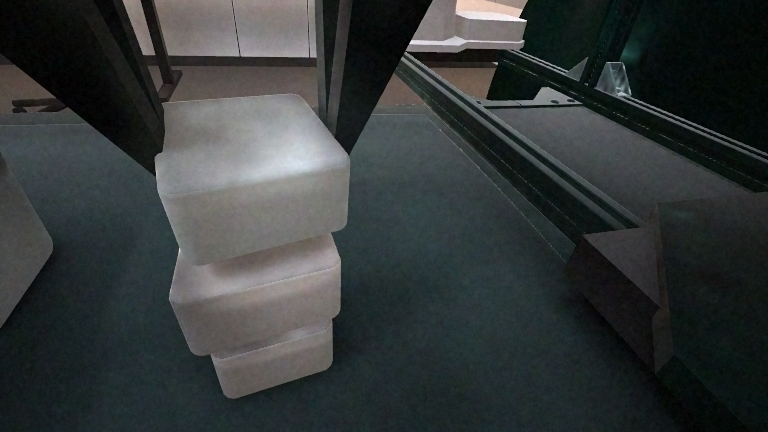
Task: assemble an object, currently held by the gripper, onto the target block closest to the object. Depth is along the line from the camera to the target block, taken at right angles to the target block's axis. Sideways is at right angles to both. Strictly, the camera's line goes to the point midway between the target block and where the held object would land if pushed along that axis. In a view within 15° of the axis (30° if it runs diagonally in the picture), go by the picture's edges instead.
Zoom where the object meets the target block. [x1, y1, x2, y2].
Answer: [30, 50, 390, 410]
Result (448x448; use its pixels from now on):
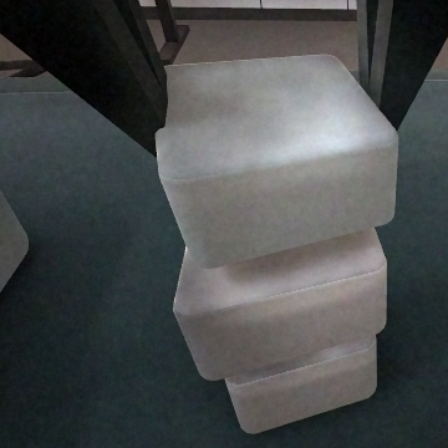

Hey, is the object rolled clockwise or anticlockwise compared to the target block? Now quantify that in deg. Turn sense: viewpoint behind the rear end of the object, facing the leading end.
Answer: 5.9° anticlockwise

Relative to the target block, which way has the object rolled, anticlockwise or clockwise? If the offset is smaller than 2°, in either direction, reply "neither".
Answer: anticlockwise
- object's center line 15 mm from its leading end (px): [273, 129]
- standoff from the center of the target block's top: 7.9 mm

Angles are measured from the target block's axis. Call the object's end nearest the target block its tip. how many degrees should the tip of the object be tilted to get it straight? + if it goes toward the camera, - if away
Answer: +5.8°

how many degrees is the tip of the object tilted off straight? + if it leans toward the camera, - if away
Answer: -5.8°
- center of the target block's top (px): [282, 228]
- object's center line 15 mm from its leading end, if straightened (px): [273, 125]
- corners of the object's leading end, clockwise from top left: [176, 152], [340, 125], [399, 222], [194, 278]

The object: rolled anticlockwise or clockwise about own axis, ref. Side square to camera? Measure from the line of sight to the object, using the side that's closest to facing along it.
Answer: anticlockwise
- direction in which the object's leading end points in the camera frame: [-0.10, 0.74, 0.66]

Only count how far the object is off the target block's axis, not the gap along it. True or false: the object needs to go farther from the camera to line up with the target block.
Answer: False

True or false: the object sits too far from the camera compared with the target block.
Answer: True
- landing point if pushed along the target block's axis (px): [287, 213]

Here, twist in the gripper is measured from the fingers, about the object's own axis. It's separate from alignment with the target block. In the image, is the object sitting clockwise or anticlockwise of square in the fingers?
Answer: anticlockwise

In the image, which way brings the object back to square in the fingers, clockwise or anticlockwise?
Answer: clockwise
